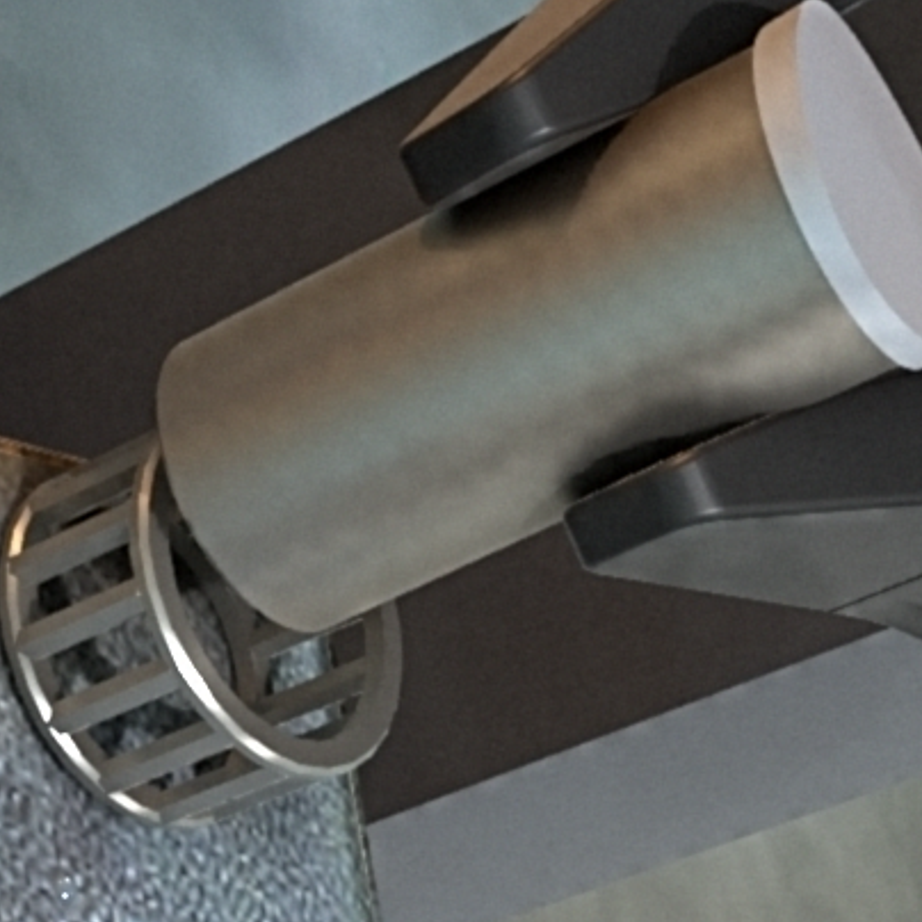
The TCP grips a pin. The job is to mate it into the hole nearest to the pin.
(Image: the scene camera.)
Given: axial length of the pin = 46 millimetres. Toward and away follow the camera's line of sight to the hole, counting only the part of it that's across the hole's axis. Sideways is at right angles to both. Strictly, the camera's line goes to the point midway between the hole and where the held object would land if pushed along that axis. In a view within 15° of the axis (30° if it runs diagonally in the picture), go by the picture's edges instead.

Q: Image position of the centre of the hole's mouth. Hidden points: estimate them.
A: (279, 588)

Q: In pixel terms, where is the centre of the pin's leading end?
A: (250, 488)

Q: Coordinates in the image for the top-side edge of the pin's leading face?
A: (180, 343)

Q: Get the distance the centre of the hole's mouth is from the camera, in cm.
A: 21.0 cm

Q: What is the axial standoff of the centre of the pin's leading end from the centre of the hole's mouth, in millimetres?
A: 2.0

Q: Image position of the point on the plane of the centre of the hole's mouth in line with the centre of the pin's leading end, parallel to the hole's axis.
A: (227, 499)

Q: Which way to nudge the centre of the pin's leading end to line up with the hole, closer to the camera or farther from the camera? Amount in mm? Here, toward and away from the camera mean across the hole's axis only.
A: 1.1 mm farther

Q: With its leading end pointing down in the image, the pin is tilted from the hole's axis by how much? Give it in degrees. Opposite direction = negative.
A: 1

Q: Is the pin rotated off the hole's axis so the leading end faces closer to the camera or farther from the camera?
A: closer

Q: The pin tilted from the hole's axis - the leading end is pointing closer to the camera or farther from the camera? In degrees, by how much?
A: 7° closer

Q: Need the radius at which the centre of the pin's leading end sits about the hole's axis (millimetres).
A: 6.6
